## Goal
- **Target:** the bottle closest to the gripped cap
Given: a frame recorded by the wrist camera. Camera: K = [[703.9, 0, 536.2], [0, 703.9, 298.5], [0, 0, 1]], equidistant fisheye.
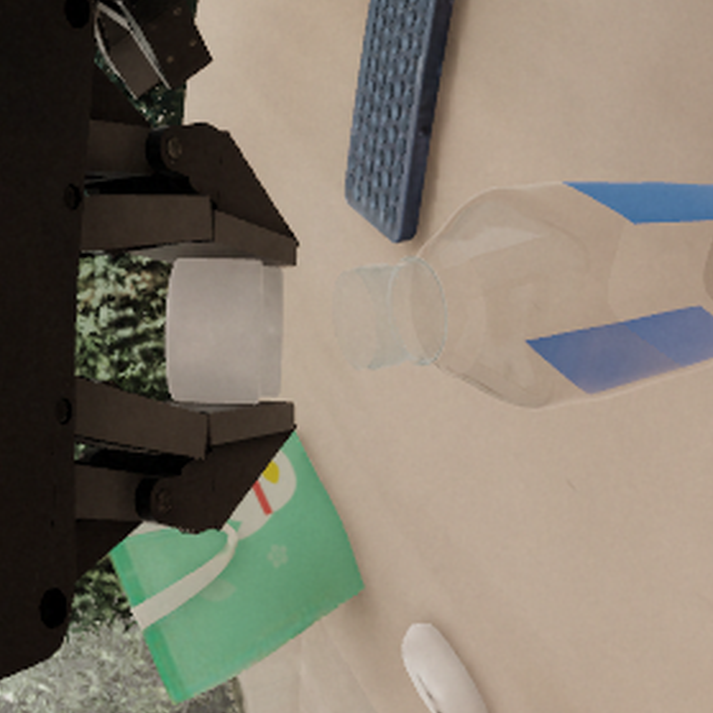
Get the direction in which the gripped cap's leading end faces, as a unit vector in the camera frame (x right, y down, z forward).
[0.92, 0.04, 0.40]
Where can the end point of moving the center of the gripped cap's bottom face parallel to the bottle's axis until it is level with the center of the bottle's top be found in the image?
x=374, y=318
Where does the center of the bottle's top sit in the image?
x=360, y=319
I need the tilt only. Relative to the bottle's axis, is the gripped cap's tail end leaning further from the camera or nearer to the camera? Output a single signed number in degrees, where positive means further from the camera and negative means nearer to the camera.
16.1
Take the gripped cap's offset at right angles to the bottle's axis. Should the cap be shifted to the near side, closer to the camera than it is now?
No
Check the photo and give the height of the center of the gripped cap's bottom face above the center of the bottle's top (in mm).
25
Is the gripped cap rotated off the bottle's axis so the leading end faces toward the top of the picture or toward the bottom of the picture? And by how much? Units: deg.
9.8° down
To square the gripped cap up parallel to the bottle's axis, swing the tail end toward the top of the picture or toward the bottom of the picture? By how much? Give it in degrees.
9.8° down
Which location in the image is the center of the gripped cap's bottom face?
x=279, y=332
